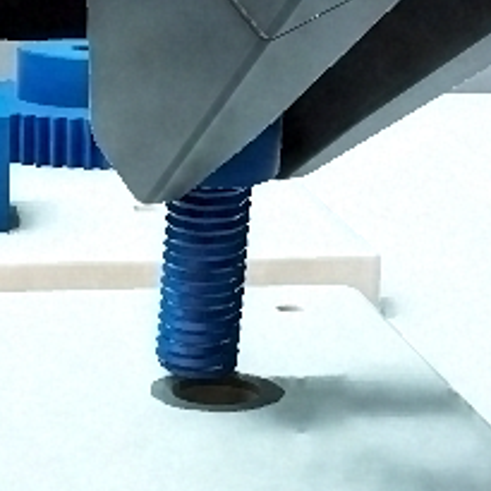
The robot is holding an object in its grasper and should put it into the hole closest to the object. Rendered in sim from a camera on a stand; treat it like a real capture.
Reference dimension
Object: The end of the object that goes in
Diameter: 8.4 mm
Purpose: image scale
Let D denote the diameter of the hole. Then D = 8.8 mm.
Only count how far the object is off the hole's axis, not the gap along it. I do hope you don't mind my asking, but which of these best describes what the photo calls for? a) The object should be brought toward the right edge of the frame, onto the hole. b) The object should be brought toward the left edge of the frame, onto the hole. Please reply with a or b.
a

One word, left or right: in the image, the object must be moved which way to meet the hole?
right

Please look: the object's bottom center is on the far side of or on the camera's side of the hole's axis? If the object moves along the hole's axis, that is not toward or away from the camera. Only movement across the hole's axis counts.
far side

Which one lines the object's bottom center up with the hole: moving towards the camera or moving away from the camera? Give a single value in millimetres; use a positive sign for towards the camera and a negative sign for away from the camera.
3.3

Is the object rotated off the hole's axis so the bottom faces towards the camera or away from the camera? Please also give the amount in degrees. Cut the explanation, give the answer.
away, 7 deg

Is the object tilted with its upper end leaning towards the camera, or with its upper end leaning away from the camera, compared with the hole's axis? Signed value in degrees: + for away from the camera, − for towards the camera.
-7

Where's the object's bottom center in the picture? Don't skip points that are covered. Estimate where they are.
[196, 361]

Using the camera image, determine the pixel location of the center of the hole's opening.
[216, 390]

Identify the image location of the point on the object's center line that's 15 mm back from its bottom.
[205, 219]

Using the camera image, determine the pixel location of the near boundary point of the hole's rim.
[216, 405]

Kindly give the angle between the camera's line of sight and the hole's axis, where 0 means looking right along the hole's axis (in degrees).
72 deg

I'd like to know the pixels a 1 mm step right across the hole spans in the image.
10.3

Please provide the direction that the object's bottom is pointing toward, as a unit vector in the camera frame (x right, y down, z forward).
[-0.07, 0.96, 0.27]

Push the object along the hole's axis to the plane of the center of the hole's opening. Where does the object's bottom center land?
[195, 379]
